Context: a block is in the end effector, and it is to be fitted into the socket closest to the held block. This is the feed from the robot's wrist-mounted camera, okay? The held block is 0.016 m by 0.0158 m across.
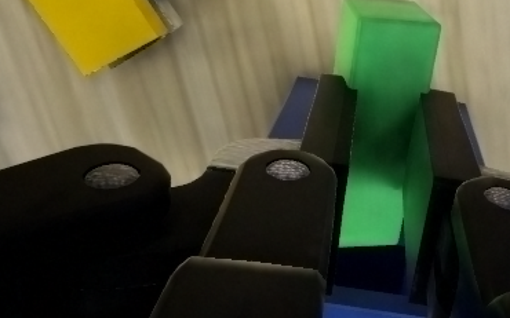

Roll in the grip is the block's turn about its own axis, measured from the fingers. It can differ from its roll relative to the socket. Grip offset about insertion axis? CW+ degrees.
-14°
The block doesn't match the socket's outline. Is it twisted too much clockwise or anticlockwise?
anticlockwise
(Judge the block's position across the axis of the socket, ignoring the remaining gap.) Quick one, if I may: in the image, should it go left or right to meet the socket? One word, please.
right
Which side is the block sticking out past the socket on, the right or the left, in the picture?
left
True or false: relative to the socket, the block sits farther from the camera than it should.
True
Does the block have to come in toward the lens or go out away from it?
in
